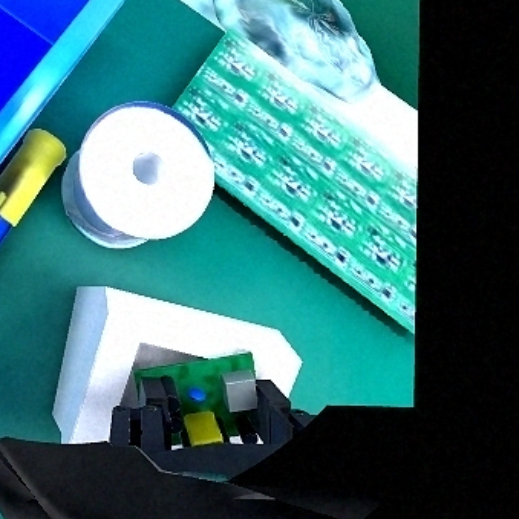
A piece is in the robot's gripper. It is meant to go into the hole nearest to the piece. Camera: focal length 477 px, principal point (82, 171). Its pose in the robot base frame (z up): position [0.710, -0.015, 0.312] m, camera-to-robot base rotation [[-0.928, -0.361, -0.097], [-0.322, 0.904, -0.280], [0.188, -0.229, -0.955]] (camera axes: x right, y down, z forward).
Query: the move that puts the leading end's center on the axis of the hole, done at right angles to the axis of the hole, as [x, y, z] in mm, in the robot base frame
[4.8, 1.3, -0.8]
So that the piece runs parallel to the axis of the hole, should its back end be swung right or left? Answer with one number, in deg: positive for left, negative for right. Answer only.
0
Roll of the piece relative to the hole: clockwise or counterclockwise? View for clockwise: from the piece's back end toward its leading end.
counterclockwise
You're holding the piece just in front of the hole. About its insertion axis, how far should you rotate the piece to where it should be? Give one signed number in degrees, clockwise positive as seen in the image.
+25°
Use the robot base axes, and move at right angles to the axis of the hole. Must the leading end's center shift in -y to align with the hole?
no
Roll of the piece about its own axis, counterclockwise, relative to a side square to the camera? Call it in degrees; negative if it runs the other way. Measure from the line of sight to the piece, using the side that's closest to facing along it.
-9
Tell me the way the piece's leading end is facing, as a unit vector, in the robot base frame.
[-0.04, -0.44, -0.90]
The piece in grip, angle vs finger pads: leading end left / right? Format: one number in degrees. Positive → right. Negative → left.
0
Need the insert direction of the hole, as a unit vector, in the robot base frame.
[-0.02, -0.45, -0.89]
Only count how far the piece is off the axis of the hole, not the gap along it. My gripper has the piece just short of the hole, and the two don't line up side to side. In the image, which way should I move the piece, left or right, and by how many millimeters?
Left, 5 mm
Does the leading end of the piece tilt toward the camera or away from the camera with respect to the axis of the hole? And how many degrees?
away, 1°
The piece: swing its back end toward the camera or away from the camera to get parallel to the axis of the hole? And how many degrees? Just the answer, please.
away, 1°
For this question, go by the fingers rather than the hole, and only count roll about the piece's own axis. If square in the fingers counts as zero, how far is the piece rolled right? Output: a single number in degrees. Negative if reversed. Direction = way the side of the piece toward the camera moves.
-11
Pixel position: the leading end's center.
(198, 400)
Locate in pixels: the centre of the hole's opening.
(184, 395)
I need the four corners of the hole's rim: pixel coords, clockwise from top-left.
(140, 341), (256, 370), (227, 447), (114, 420)
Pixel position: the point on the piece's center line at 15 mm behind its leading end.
(207, 426)
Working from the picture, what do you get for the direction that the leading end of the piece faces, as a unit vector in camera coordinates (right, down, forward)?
[0.01, -0.18, 0.98]
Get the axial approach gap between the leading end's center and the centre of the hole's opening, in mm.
3 mm
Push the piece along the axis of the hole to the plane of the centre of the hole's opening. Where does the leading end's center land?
(196, 396)
